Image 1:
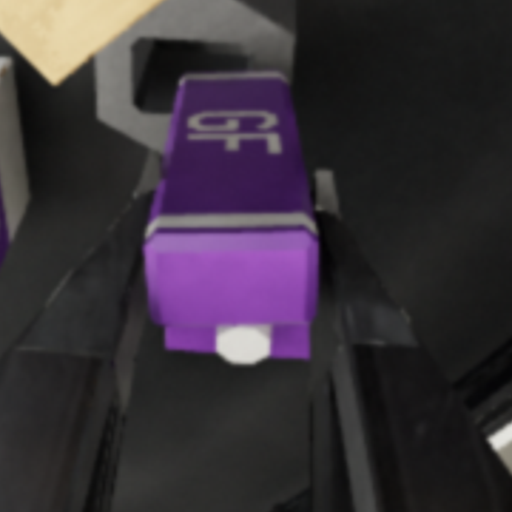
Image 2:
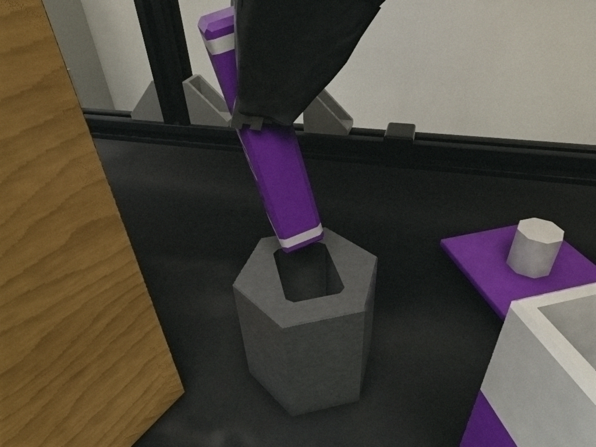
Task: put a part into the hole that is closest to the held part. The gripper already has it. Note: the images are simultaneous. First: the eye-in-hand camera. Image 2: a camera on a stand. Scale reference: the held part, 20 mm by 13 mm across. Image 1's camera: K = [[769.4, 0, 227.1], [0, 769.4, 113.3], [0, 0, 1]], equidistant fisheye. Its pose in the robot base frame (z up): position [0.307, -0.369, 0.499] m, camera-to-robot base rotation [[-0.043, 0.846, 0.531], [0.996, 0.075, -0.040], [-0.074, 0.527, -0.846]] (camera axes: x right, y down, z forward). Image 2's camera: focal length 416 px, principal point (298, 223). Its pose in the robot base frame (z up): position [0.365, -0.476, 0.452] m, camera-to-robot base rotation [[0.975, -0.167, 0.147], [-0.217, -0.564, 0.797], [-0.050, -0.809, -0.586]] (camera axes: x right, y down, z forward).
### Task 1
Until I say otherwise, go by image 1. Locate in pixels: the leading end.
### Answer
(234, 100)
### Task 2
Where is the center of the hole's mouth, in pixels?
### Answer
(191, 79)
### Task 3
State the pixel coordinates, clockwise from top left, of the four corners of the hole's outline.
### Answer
(130, 36), (255, 45), (250, 121), (132, 112)
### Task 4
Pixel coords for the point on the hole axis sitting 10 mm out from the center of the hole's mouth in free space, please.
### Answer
(185, 105)
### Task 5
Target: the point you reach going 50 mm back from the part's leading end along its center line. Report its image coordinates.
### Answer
(232, 229)
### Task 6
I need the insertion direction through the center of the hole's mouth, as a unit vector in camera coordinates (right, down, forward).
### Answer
[0.07, -0.53, 0.85]
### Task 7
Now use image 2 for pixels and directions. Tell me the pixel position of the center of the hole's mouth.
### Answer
(306, 269)
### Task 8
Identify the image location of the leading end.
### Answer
(296, 231)
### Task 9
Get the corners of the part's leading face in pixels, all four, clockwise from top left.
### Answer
(270, 223), (306, 209), (326, 240), (286, 257)
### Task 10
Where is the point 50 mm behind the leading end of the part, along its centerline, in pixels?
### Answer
(245, 73)
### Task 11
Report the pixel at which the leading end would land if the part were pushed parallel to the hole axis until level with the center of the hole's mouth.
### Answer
(298, 251)
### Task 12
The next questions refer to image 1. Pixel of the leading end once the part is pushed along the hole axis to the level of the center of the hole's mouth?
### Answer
(236, 79)
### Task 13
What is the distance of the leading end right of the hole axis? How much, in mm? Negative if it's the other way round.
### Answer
9
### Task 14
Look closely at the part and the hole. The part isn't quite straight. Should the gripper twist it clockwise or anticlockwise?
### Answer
clockwise
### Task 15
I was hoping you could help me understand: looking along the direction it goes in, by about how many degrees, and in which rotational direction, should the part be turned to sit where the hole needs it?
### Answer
5° clockwise
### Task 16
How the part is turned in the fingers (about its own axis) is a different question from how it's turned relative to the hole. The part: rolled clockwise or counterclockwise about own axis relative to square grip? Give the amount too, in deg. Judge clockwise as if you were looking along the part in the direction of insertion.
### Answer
Counterclockwise, 7°
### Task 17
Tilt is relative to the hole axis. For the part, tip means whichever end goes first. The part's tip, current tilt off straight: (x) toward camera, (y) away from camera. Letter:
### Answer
y
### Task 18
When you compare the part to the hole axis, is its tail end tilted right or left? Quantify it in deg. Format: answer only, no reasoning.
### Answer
Right, 2°
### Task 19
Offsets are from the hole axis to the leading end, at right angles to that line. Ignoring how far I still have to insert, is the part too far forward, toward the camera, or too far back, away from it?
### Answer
It's too far forward.
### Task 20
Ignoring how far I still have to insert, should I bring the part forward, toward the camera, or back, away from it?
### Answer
I should bring it back.
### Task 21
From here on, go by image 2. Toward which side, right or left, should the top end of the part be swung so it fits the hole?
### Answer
right
